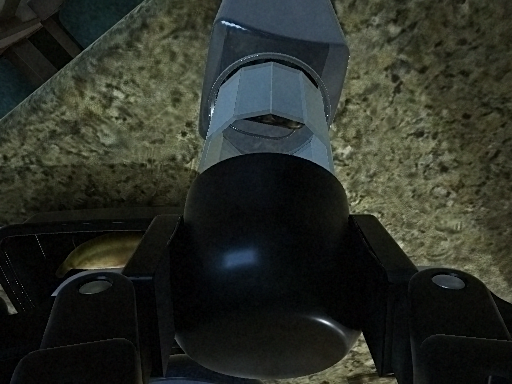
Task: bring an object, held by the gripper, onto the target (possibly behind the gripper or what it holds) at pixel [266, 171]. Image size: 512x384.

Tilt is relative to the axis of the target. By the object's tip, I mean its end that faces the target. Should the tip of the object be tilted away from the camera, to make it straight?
Yes
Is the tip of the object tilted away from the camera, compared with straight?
No
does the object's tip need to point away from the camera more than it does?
yes
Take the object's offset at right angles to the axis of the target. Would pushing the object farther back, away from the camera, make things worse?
Yes
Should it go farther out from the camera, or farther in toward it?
Farther in toward the camera, 6.6 mm.
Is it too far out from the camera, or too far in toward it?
Too far out from the camera, 6.6 mm.
